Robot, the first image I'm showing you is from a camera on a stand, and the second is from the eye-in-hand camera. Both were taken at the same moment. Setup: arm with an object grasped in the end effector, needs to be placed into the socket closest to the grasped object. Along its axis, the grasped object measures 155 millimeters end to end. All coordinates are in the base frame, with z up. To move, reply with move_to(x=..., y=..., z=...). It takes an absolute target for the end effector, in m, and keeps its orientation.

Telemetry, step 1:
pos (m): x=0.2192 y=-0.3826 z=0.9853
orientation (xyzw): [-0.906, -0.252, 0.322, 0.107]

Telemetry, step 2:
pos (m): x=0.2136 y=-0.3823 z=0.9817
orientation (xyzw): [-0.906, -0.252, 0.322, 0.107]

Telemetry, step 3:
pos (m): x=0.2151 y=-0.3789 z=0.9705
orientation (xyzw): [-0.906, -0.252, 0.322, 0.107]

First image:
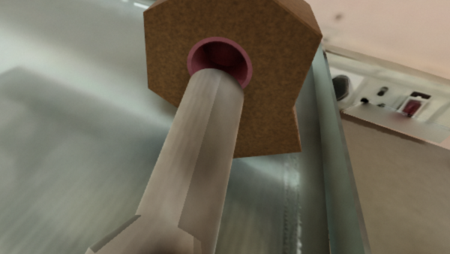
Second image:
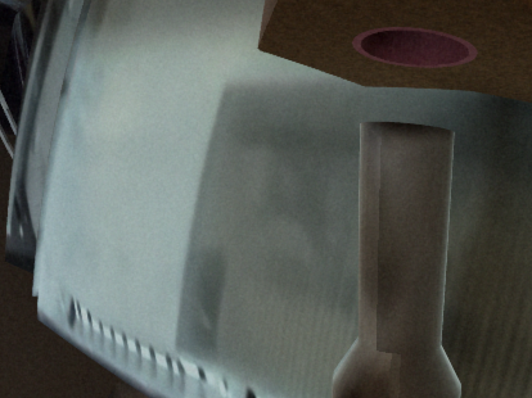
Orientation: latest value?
[-0.906, -0.252, 0.322, 0.107]
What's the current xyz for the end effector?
x=0.2151 y=-0.3789 z=0.9705
